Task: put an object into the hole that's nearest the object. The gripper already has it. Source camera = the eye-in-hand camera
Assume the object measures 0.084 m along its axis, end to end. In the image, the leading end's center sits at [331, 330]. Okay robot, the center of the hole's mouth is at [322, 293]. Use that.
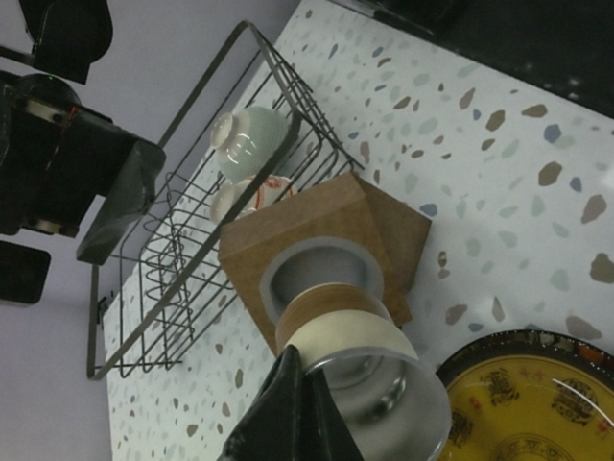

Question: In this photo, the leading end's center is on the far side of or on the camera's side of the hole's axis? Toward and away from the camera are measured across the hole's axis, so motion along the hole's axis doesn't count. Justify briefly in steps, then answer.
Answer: Leading end at [331, 330], hole at [322, 293]
Gap along the axis ≈ 30.9 mm
Pushed straight in, it lands at [324, 301]
Its miss has a component of 8.5 px away from the camera
Scale that way ≈ 1.27 px/mm
Offset = 8.5 / 1.27 = 6.7 mm
Answer: Far side

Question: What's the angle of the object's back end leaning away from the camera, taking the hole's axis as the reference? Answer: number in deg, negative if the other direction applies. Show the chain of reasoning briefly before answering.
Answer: If it were straight, the object would be seen about 39° from end-on
It's seen about 31° from end-on
Its back end leans 39 - 31 = 8° towards the camera, so its leading end points away from the camera
Answer: -8
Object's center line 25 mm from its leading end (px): [339, 353]
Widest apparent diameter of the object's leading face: 106 px
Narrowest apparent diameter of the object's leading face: 93 px
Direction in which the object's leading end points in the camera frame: [-0.10, -0.29, 0.95]
